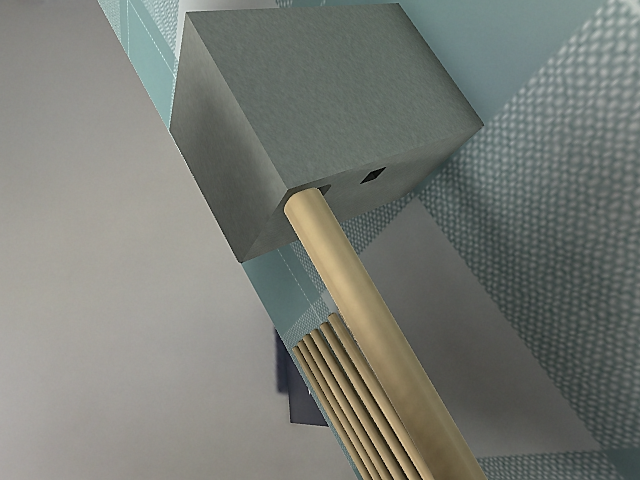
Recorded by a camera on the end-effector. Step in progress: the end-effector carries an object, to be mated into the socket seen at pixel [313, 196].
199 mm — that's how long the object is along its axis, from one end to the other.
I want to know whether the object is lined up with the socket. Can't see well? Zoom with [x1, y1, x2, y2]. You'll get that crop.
[210, 160, 440, 390]
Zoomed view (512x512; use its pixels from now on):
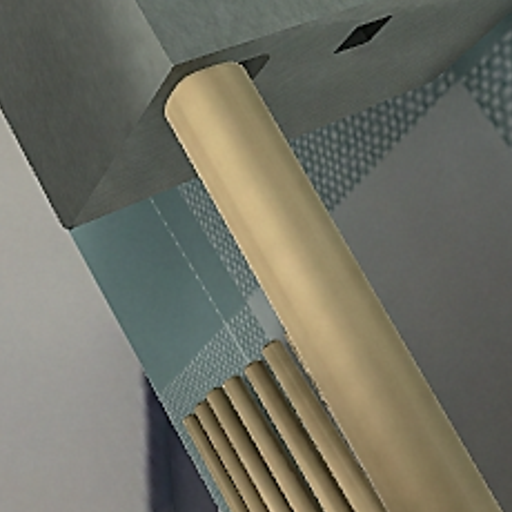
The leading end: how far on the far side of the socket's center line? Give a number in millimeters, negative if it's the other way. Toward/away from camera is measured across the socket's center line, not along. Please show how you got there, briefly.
Leading end at (199,83), socket at (229,81)
Gap along the axis ≈ 1.4 mm
Pushed straight in, it lands at (190,67)
Its miss has a component of 31.0 px nearer to the camera
Scale that way ≈ 3.96 px/mm
Offset = 31.0 / 3.96 = 7.8 mm
Final answer: -7.8
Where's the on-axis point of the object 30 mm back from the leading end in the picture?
(417,464)
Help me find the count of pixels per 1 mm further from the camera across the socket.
3.6
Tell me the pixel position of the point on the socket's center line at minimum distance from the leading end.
(237,95)
